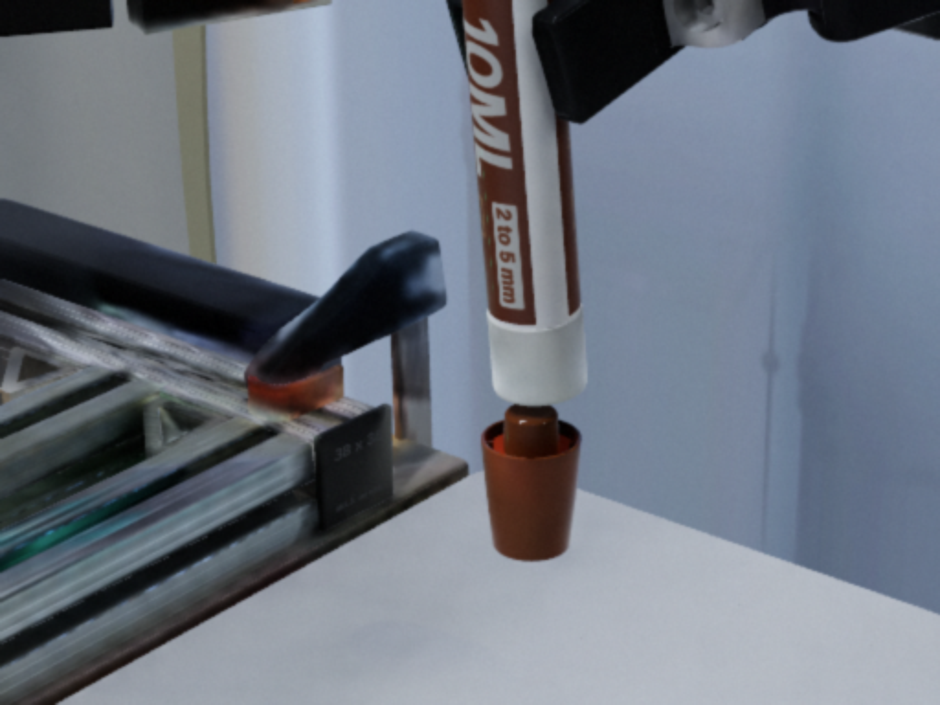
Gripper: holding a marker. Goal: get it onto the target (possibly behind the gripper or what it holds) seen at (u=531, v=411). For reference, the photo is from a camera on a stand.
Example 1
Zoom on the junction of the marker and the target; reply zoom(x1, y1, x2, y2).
zoom(350, 160, 620, 430)
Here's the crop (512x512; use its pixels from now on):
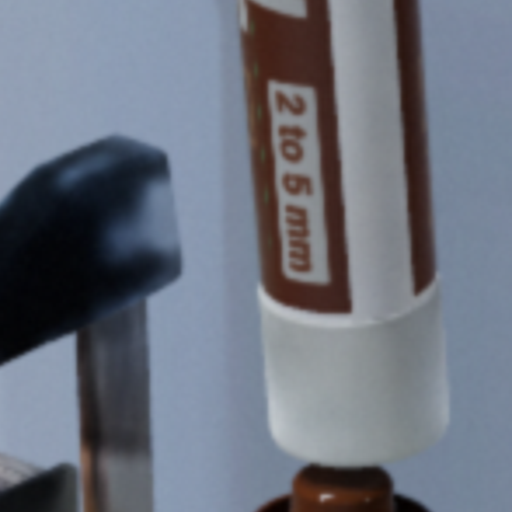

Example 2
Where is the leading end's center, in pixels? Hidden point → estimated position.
(360, 425)

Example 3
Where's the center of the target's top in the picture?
(342, 476)

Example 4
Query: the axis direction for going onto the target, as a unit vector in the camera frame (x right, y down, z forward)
[0.01, 0.92, 0.40]

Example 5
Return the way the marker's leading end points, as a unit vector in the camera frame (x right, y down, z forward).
[0.08, 0.88, 0.46]

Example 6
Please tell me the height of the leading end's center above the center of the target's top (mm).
3.0 mm

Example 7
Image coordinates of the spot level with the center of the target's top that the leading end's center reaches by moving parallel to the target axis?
(360, 452)

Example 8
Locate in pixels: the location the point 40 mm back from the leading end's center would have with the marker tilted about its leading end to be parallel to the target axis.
(359, 44)

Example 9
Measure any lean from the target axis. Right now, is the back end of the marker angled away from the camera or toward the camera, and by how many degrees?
Toward the camera, 4 degrees

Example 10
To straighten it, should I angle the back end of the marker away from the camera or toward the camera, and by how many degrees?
Away from the camera, 4 degrees

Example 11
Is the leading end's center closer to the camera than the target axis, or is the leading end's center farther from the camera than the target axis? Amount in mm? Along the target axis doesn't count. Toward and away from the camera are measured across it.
Farther, 5.7 mm

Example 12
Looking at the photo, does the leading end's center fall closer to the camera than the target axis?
No

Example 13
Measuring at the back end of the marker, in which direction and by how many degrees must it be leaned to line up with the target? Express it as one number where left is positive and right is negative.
-4°
